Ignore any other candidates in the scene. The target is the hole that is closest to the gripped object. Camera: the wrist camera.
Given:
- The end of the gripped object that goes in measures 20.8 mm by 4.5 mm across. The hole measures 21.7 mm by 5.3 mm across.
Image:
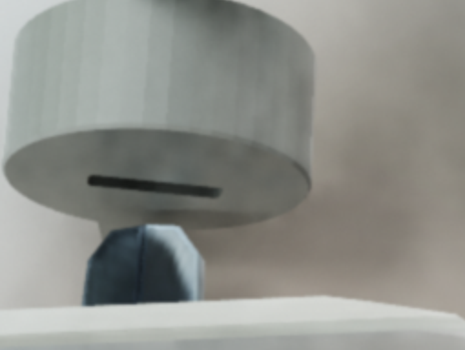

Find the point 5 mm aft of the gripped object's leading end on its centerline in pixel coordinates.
[145, 255]
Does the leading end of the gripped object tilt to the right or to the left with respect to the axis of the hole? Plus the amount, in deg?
0°
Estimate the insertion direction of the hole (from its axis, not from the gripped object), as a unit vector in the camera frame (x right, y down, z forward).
[0.07, -0.98, 0.16]
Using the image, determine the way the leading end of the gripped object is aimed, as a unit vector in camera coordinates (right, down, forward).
[0.07, -0.95, 0.29]
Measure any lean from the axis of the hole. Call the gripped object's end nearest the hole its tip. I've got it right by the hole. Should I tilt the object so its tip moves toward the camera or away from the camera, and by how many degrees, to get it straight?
Tip toward the camera, 8°
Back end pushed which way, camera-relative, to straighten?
Away from the camera.
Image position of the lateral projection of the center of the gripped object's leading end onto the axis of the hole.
[153, 207]
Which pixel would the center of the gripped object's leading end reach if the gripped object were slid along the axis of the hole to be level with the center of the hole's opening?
[148, 209]
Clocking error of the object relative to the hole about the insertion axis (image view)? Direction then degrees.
CCW 25 deg
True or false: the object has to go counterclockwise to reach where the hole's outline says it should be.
False.
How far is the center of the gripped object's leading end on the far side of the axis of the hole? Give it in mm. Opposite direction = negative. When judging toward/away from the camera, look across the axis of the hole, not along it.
12
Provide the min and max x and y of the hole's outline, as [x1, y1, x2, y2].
[86, 174, 224, 198]
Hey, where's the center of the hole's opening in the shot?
[154, 186]
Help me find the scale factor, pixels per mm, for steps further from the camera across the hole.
2.0
